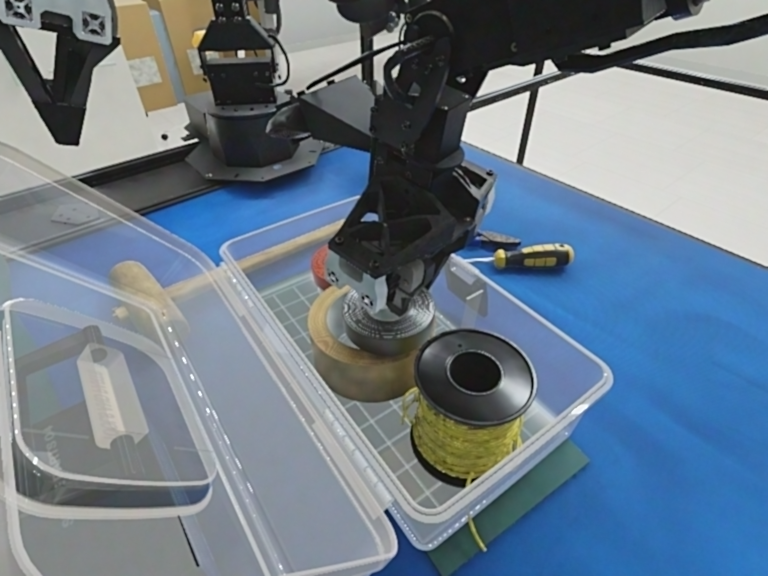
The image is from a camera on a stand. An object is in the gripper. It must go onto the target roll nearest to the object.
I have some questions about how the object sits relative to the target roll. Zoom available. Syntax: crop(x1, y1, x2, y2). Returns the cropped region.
crop(240, 170, 560, 490)
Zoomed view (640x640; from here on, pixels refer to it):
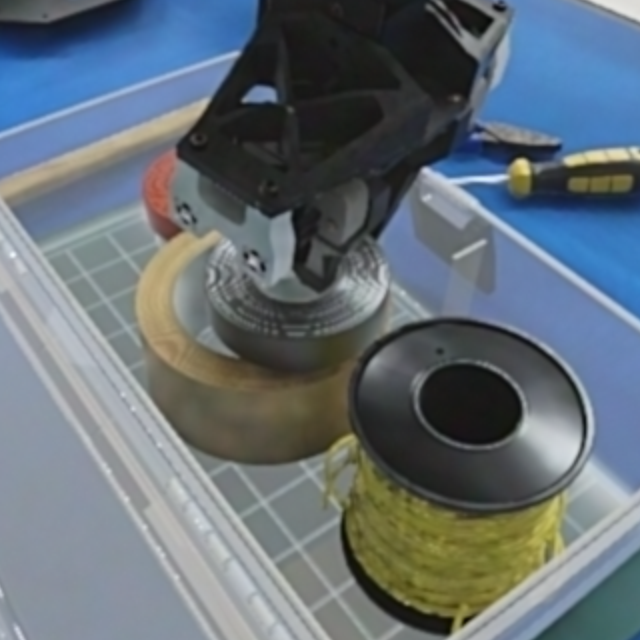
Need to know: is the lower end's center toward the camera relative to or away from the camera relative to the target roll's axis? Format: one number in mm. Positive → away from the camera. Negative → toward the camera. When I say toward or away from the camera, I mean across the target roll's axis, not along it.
-9.3
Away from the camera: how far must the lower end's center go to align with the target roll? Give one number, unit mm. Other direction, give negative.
9.3
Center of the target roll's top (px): (263, 291)
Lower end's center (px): (297, 303)
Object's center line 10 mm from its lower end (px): (297, 286)
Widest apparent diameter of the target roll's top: 257 px
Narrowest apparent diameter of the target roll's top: 181 px
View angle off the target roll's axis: 45.5 deg
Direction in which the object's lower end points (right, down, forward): [0.02, 0.75, 0.66]
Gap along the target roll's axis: 1.7 mm
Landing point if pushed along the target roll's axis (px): (297, 306)
